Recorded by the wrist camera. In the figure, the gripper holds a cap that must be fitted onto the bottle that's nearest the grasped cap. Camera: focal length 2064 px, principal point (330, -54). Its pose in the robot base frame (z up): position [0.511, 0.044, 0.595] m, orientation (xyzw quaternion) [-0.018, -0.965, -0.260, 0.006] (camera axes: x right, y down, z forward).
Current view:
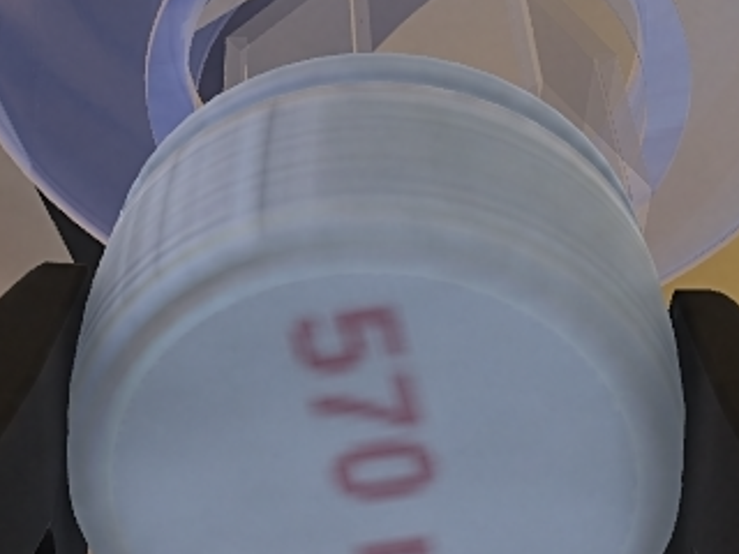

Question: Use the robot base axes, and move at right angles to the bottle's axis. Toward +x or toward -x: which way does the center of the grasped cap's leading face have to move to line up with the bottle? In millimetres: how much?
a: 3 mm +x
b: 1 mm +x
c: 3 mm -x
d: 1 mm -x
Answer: c
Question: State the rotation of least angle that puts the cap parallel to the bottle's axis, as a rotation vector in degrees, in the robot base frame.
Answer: [-4, -3, 0]
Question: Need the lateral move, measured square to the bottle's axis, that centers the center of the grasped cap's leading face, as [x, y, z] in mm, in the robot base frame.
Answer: [-3.3, 0.0, 0.0]
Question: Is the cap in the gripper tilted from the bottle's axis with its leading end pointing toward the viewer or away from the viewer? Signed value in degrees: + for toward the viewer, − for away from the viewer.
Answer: -4
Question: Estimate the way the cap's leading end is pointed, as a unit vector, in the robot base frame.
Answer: [-0.05, 0.07, -1.00]
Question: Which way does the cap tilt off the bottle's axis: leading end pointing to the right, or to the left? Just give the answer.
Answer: right
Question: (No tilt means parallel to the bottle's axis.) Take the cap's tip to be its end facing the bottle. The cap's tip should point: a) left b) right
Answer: a
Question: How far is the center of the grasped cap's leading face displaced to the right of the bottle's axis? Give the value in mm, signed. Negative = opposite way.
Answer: -3
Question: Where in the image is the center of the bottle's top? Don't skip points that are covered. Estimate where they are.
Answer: (430, 252)
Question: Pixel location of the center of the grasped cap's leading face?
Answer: (377, 281)
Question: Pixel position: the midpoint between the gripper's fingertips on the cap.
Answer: (377, 362)
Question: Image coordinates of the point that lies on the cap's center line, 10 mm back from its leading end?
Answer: (375, 386)
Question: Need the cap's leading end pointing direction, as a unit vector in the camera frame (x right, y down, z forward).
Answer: [0.03, -0.44, 0.90]
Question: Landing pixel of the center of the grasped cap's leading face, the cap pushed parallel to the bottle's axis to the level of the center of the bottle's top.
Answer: (375, 254)
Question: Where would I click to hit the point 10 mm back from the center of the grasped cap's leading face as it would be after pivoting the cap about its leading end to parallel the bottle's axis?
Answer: (385, 396)
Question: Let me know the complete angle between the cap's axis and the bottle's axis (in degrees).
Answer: 5
